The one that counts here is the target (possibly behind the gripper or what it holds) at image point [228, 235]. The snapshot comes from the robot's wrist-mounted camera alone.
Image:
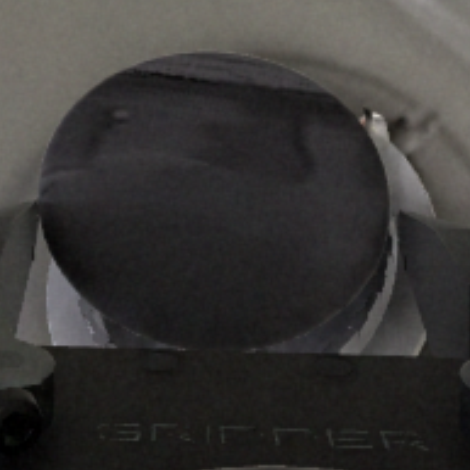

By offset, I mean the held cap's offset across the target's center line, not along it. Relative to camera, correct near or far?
Near
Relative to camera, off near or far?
Far
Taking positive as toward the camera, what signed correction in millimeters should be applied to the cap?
+3.6 mm
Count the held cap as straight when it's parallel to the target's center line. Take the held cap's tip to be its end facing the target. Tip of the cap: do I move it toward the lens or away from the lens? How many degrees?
Away from the lens, 2°
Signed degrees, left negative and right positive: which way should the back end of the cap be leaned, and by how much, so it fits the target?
-16°
